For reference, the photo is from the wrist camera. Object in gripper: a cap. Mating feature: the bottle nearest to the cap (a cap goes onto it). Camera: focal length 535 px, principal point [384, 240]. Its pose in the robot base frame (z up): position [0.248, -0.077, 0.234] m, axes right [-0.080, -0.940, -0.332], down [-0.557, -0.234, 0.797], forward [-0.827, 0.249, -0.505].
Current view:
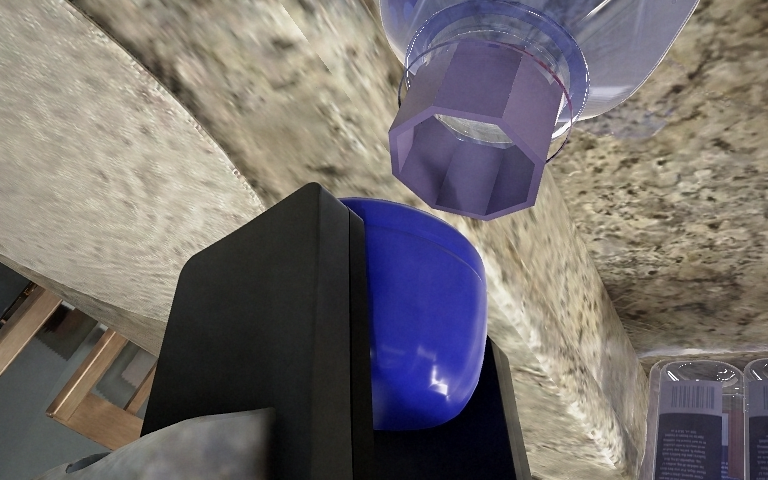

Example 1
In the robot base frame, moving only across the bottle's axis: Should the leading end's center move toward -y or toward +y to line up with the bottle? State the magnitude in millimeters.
-y, 7.2 mm
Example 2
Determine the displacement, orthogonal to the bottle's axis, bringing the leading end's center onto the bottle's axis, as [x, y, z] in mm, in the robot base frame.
[-1.5, -7.2, 0.0]
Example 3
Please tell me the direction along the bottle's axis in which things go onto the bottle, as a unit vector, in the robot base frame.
[0.00, 0.00, -1.00]
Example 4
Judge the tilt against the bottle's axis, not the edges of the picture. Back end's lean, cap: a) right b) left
a
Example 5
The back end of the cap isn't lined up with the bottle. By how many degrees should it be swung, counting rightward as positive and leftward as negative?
-11.3°
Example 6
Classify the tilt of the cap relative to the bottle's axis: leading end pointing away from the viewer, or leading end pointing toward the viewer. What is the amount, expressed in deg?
away, 2.5°
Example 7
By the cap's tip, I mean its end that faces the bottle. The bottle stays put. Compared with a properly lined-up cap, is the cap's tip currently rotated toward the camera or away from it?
The tip is rotated 2.5° away from the camera.
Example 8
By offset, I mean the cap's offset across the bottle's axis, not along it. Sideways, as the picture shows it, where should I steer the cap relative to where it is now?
Further right
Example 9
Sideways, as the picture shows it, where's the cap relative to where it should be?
Too far left
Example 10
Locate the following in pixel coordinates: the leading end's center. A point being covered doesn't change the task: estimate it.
[375, 260]
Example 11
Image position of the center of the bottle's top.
[462, 169]
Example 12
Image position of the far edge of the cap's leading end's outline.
[362, 306]
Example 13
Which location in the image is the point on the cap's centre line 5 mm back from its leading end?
[369, 291]
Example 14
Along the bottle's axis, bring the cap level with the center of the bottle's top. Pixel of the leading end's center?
[419, 154]
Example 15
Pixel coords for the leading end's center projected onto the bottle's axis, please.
[423, 278]
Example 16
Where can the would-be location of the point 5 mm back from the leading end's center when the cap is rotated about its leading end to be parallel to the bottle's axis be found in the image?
[362, 290]
